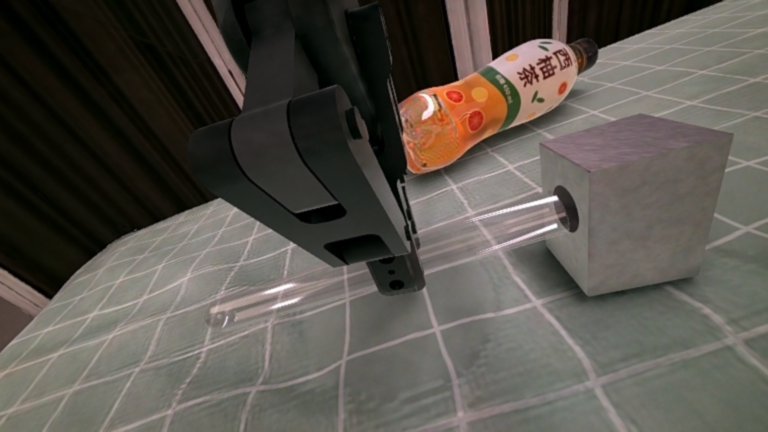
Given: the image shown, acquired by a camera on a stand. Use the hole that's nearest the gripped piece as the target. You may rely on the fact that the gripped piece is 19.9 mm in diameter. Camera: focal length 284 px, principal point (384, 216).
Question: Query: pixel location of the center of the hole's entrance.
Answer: (565, 208)

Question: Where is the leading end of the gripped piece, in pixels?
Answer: (557, 211)

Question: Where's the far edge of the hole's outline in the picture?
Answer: (555, 211)

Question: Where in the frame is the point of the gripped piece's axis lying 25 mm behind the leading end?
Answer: (499, 229)

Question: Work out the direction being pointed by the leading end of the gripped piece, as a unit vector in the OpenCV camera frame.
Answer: [0.91, -0.32, -0.25]

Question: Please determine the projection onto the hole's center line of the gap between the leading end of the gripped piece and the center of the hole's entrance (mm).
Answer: 2.0

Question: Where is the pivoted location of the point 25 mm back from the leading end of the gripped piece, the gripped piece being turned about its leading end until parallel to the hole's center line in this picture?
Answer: (499, 225)

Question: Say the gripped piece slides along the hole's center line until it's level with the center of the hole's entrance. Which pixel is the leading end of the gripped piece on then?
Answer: (562, 210)

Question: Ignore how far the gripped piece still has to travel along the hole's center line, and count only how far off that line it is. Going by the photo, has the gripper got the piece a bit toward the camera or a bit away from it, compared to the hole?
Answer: A bit away from the camera, 2.6 mm.

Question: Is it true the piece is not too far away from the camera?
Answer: No

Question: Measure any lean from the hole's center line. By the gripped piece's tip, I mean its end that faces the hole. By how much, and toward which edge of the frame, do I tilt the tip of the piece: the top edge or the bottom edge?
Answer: 3.6° toward the bottom edge

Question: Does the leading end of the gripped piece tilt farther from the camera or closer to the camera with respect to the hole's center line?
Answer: Closer

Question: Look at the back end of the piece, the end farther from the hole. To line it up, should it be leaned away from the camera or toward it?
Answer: Toward it
